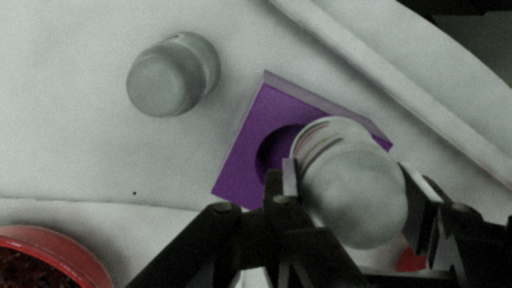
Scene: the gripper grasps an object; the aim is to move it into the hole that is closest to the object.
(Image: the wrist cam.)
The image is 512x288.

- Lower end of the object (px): (332, 158)
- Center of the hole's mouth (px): (296, 163)
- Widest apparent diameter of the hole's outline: 83 px
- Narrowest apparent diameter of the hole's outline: 76 px
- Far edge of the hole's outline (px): (306, 199)
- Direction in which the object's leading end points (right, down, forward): [0.04, -0.22, 0.97]
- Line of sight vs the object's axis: 18°
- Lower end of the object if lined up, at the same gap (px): (297, 172)
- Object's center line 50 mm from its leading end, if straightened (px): (352, 206)
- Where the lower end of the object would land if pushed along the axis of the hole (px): (329, 150)

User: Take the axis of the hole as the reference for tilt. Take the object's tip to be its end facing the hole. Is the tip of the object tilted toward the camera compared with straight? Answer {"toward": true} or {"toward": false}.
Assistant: {"toward": false}

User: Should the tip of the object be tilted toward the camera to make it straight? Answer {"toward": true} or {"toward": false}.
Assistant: {"toward": true}

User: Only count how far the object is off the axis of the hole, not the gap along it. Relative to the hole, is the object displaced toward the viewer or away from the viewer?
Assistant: Toward the viewer

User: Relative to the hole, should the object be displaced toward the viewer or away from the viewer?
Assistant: Away from the viewer

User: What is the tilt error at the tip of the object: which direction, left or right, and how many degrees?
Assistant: Left, 2°

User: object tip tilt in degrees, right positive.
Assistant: -2
